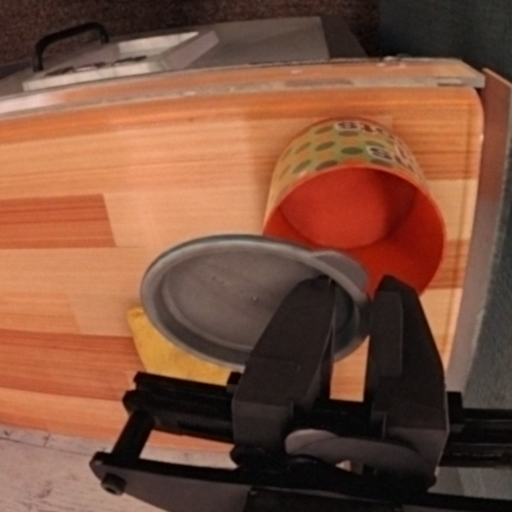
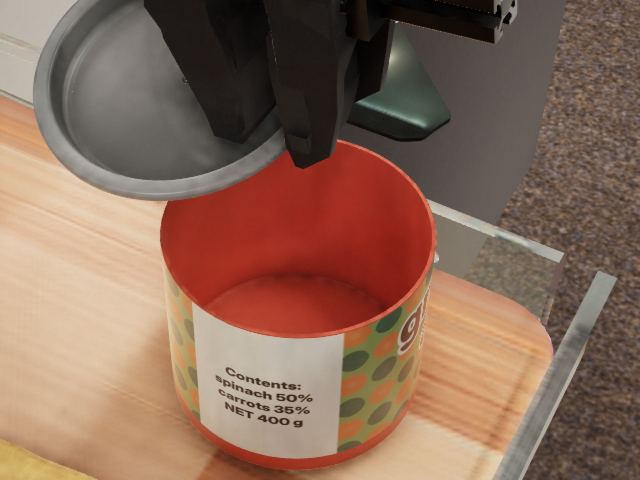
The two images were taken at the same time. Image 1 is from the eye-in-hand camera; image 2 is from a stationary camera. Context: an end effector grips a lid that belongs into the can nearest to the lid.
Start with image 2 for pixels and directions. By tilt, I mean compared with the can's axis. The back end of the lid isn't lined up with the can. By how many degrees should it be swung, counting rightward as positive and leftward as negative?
+11°
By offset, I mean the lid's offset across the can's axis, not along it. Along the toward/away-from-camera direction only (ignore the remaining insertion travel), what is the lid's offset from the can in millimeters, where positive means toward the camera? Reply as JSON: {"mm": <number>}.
{"mm": -17.7}
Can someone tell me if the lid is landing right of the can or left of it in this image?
It's landing left of it.
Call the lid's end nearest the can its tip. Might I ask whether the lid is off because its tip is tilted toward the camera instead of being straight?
No
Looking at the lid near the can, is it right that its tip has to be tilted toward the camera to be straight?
Yes
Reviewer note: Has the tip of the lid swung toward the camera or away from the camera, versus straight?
The tip has swung 12° away from the camera.
